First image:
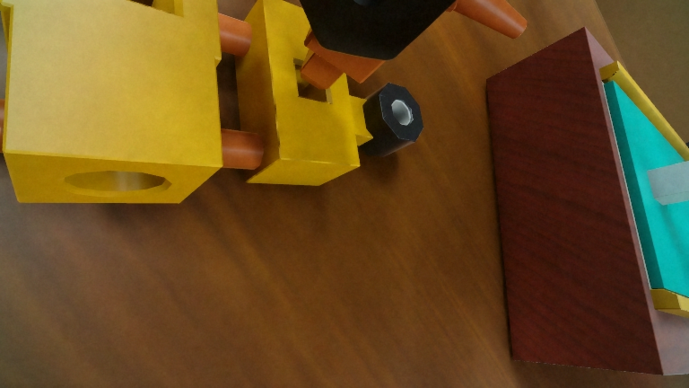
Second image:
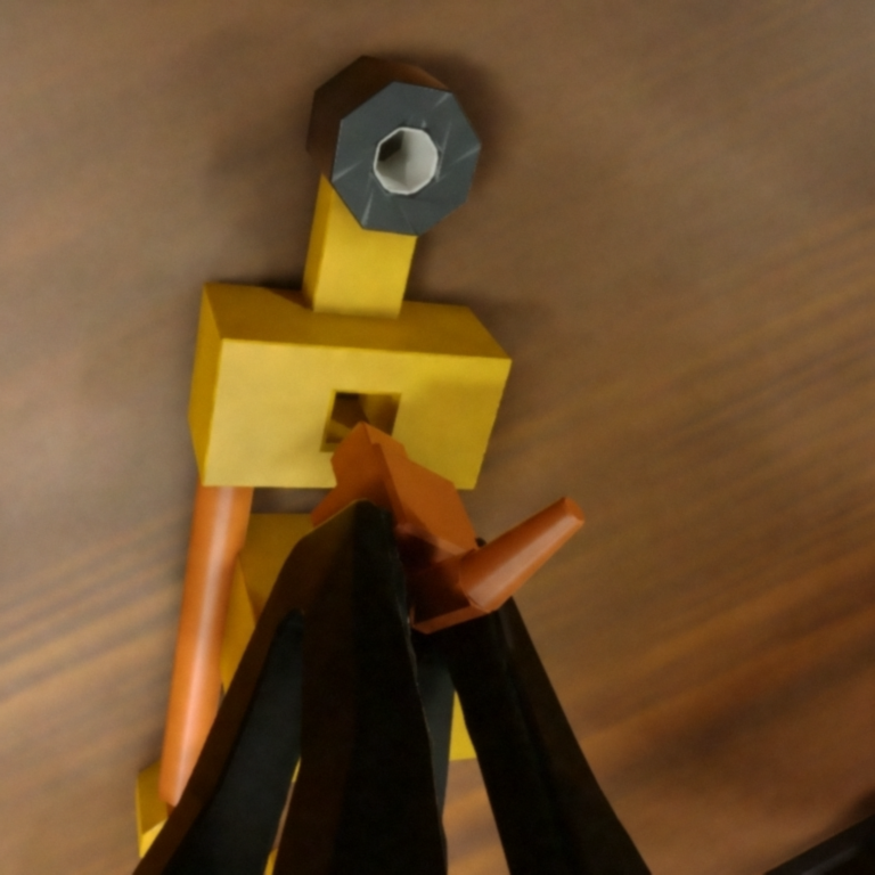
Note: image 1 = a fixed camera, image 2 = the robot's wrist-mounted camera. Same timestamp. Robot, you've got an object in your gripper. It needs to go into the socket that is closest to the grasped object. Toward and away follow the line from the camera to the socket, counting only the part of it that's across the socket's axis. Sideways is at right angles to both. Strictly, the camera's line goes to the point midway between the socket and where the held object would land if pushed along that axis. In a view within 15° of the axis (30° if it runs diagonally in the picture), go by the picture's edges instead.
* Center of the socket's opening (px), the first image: (313, 81)
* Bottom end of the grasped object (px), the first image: (312, 75)
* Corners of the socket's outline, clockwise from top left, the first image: (295, 60), (326, 69), (330, 102), (299, 95)
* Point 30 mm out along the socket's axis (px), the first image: (396, 7)
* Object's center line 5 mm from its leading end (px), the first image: (322, 64)
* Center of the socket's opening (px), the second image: (360, 422)
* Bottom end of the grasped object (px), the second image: (363, 440)
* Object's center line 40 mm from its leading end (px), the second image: (431, 647)
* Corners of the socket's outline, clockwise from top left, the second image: (335, 392), (397, 395), (384, 450), (323, 448)
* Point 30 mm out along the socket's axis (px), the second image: (421, 546)
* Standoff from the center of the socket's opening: 0.0024 m
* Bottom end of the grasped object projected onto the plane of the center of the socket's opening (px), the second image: (359, 432)
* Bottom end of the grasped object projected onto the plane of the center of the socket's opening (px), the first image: (307, 80)
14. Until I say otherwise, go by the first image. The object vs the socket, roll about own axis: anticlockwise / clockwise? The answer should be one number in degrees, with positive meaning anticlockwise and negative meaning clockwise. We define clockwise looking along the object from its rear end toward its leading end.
-26
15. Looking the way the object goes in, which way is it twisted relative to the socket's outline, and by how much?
Clockwise, 26°
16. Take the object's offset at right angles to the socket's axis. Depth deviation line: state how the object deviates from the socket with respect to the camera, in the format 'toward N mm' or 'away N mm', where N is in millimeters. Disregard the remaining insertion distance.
toward 1.3 mm
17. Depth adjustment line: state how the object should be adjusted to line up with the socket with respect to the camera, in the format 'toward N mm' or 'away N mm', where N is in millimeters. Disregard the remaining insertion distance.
away 1.3 mm
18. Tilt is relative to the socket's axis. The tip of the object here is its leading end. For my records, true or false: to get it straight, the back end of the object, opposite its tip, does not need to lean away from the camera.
False
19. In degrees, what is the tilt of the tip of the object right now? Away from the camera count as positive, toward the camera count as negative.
+2°
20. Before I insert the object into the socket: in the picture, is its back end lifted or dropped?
Lifted
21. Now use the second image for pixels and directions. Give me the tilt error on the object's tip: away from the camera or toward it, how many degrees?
Toward the camera, 3°
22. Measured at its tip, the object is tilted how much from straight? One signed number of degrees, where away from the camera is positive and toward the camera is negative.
-3°
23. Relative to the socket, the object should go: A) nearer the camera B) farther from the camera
A
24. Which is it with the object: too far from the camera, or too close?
Too far from the camera, 1.5 mm.
